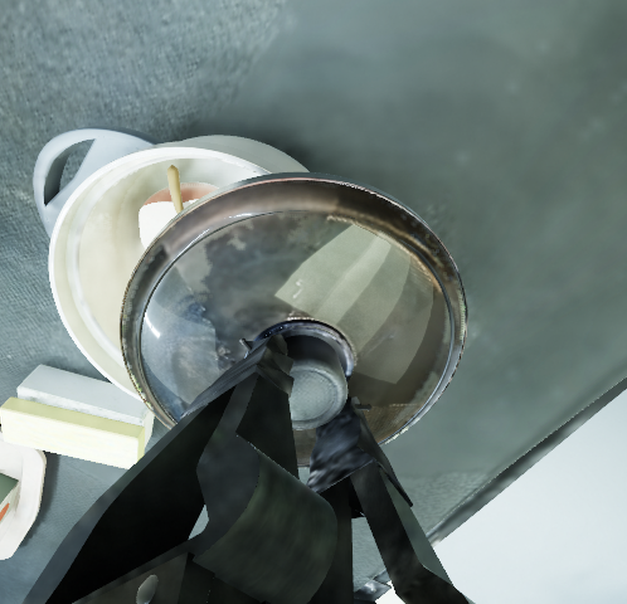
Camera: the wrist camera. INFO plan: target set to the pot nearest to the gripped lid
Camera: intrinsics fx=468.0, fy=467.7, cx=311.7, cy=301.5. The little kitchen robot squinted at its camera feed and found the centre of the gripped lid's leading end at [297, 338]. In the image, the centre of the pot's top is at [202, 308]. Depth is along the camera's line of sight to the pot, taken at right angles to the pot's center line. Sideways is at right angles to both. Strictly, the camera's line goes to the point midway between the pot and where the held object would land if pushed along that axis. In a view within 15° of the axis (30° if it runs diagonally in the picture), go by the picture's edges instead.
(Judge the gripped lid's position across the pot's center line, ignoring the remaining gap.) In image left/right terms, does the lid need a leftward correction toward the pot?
Yes
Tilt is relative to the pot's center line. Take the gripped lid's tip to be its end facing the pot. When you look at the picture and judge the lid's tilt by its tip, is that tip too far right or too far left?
The tip is too far left.
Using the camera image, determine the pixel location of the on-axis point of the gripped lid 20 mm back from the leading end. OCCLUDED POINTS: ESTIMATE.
[301, 374]
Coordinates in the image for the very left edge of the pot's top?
[47, 249]
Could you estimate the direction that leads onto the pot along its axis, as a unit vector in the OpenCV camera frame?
[0.09, -0.49, 0.87]
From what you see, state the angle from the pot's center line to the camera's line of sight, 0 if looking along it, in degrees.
35.3
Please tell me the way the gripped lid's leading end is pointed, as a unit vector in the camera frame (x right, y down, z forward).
[-0.09, -0.49, 0.87]
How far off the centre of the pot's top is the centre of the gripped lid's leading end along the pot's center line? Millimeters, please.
12.6 mm
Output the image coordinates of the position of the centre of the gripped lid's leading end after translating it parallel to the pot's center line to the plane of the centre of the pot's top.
[301, 319]
